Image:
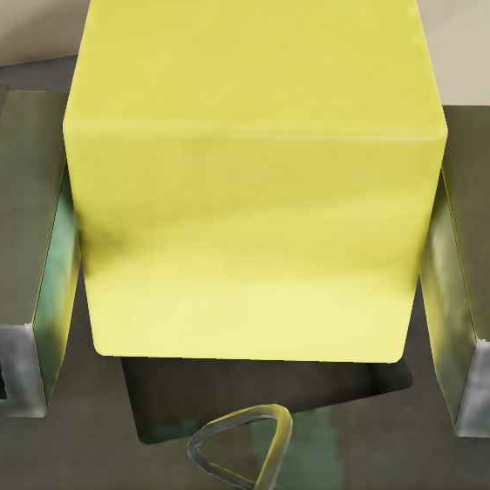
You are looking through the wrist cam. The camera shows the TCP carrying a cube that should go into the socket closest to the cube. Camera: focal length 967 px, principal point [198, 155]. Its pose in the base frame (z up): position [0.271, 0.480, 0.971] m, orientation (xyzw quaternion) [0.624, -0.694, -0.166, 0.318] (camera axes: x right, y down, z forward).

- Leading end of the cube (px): [247, 252]
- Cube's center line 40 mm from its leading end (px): [251, 72]
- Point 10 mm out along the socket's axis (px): [244, 276]
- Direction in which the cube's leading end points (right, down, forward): [0.02, 0.75, 0.66]
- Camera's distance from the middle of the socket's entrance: 20.1 cm
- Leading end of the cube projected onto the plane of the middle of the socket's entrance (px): [245, 348]
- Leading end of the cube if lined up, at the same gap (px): [245, 212]
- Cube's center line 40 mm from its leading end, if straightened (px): [250, 68]

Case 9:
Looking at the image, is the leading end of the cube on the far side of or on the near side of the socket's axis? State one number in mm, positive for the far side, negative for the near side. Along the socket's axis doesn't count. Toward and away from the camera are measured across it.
-10

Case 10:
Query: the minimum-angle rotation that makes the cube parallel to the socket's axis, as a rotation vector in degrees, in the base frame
[0, 1, 0]

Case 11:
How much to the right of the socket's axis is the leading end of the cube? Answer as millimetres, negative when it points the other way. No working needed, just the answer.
0

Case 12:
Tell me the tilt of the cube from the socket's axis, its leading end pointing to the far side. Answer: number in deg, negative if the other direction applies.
+1

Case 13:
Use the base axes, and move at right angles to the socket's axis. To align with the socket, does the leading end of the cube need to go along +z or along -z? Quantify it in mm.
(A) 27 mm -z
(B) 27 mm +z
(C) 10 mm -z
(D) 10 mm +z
C

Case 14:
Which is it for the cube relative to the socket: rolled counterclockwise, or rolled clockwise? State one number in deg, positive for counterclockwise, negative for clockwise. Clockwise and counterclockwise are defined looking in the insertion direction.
-16

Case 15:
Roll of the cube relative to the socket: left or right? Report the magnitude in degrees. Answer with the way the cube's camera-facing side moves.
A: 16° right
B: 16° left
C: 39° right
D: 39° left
B

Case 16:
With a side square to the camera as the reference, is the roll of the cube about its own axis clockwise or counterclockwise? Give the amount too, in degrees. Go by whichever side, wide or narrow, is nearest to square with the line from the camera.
Counterclockwise, 1°

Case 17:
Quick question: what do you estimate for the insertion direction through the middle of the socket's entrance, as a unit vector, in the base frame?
[-1.00, 0.00, 0.00]

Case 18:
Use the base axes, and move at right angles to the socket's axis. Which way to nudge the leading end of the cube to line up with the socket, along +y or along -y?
-y

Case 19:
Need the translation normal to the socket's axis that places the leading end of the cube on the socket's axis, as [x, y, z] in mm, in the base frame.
[0.0, -2.4, -9.8]
